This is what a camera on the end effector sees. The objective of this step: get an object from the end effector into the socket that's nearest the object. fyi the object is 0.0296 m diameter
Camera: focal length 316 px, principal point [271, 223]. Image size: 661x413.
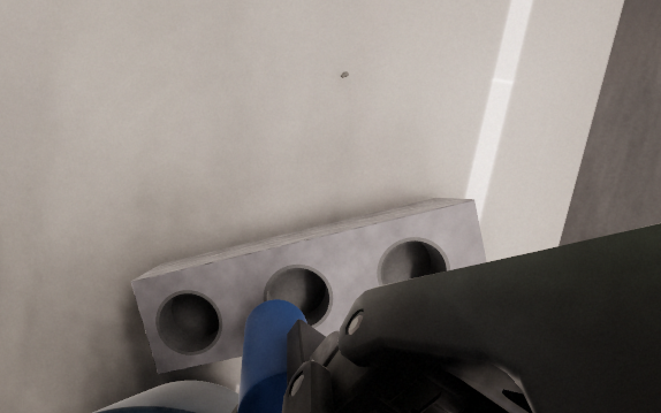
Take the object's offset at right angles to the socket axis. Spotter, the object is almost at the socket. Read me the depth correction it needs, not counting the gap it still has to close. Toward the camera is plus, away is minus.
+10.8 mm

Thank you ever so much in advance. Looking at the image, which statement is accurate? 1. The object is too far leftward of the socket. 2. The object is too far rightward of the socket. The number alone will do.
1

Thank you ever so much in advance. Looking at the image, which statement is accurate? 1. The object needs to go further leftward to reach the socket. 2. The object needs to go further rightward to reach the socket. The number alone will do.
2

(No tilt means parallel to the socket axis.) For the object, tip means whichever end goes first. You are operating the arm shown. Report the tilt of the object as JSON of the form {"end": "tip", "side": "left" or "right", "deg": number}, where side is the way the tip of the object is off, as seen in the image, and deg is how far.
{"end": "tip", "side": "left", "deg": 6}

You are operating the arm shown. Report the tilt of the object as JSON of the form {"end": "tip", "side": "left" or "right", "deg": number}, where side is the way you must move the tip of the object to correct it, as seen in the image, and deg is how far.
{"end": "tip", "side": "right", "deg": 6}
